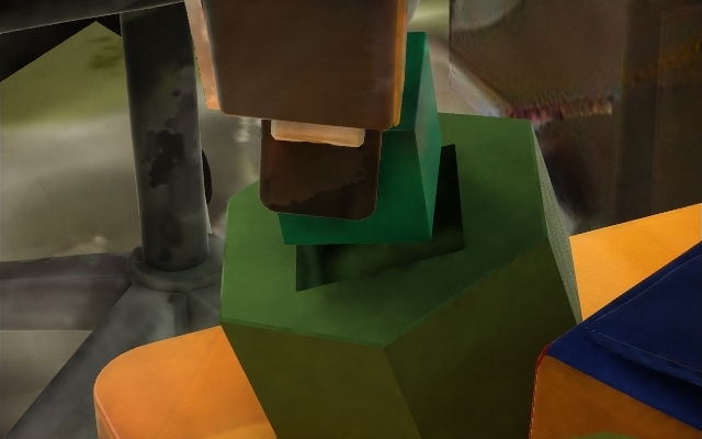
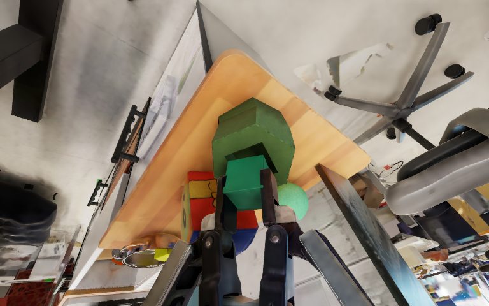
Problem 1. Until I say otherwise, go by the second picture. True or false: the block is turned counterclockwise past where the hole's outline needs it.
False
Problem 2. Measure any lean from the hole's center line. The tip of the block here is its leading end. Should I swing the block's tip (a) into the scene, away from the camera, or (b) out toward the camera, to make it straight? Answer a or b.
a
